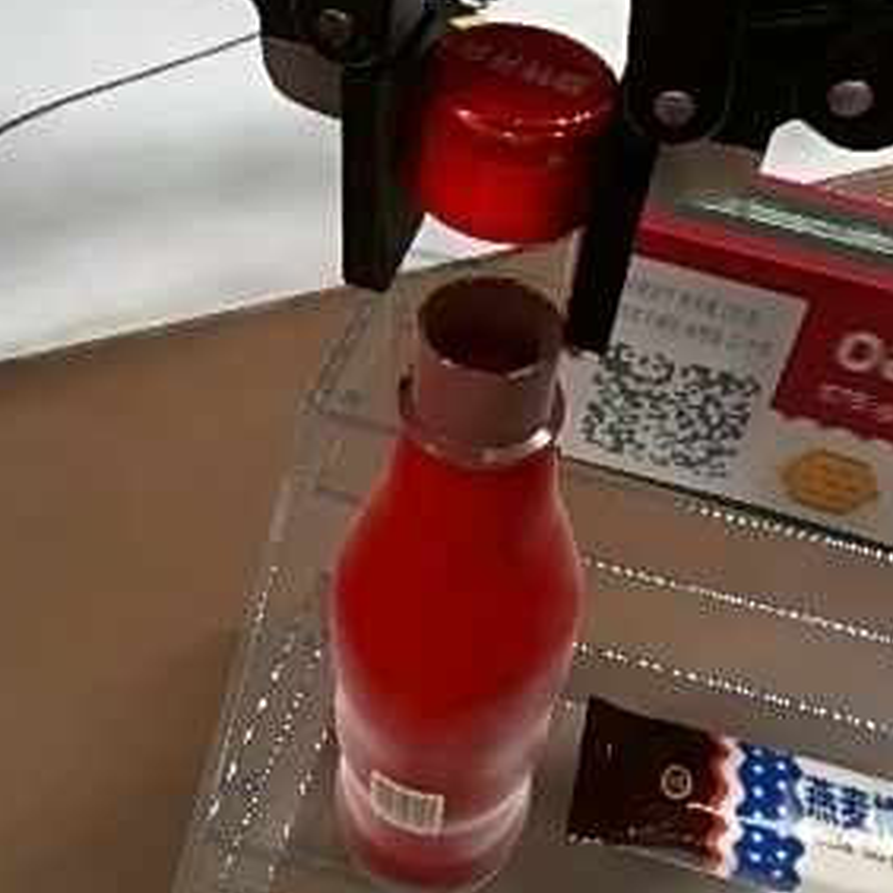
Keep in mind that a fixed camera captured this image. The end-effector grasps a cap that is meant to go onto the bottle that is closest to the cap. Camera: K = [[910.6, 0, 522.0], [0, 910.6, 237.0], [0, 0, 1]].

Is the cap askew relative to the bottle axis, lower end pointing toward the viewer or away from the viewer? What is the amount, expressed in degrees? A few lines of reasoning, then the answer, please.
If it were straight, the cap would be seen about 57° from end-on
It's seen about 52° from end-on
Its rear end leans 57 - 52 = 5° toward the viewer, so its lower end points away from the viewer
Answer: away, 5°
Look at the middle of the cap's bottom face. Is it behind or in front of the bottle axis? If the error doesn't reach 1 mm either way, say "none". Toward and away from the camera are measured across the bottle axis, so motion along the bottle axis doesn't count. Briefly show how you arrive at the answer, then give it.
Lower end at (505, 181), bottle at (491, 322)
Gap along the axis ≈ 24.7 mm
Pushed straight on, it lands at (489, 308)
Its miss has a component of 13.0 px away from the viewer
Scale that way ≈ 4.19 px/mm
Offset = 13.0 / 4.19 = 3.1 mm
Answer: behind
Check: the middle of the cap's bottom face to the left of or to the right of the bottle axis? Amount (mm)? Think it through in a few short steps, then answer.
Lower end at (505, 181), bottle at (491, 322)
Gap along the axis ≈ 24.7 mm
Pushed straight on, it lands at (489, 308)
Its miss has a component of 3.2 px to the left
Scale that way ≈ 6.25 px/mm
Offset = 3.2 / 6.25 = 0.5 mm
Answer: left, 0.5 mm
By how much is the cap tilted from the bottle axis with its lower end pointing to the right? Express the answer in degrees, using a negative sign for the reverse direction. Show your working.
Lower end at (505, 181)
10 mm back along its center line: (514, 125)
If it were straight, that would be at (512, 121)
The difference has a component of 2.1 px to the right
At about 7.24 px/mm, that's 2.1 / 7.24 = 0.3 mm
Its rear end leans asin(0.3 / 10) = 2° that way, so its lower end points to the left
Answer: -2
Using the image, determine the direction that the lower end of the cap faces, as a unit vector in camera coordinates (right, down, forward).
[-0.13, 0.74, 0.66]
